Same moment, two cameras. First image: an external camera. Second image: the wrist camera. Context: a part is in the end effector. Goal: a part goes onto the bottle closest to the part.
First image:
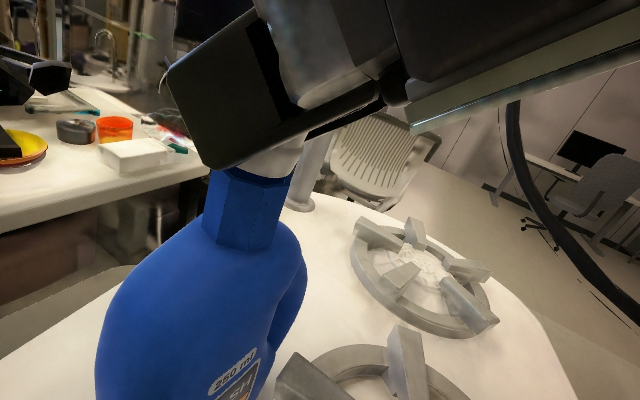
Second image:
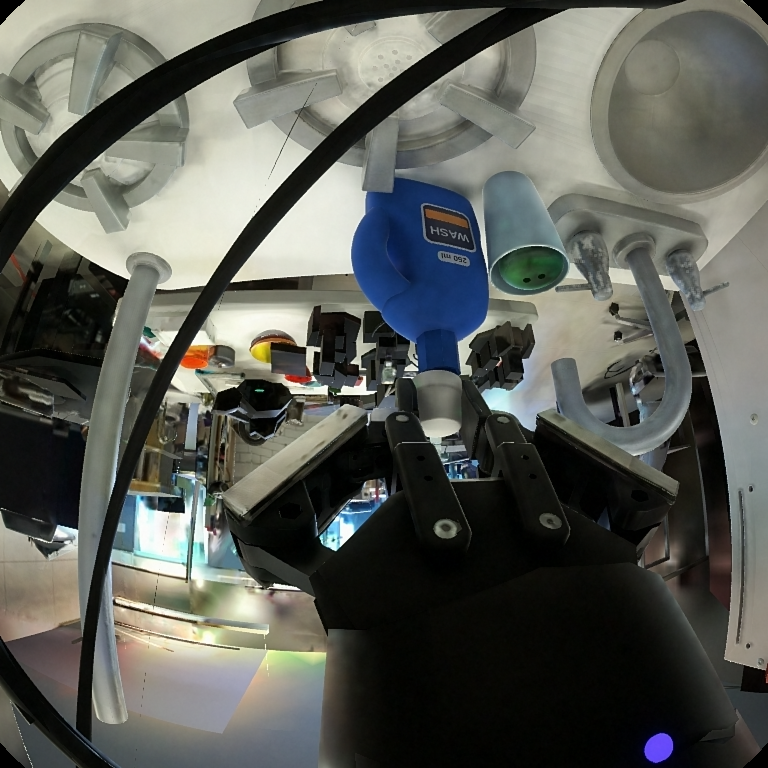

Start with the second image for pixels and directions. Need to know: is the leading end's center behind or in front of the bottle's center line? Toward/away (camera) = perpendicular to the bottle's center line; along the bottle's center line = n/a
behind

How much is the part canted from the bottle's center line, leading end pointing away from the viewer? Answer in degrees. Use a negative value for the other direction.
12
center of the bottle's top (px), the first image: (255, 168)
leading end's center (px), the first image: (247, 147)
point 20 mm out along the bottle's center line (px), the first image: (276, 88)
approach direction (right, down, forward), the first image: [-0.33, 0.84, 0.43]
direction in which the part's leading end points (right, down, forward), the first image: [-0.52, 0.75, 0.41]
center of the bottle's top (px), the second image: (440, 374)
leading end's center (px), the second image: (435, 384)
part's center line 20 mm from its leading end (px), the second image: (437, 422)
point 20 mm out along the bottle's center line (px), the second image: (443, 415)
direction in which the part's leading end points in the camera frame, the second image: [0.02, -0.85, 0.53]
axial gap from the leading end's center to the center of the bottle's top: 3.4 mm
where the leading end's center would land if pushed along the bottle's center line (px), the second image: (434, 377)
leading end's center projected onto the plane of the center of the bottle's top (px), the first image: (244, 159)
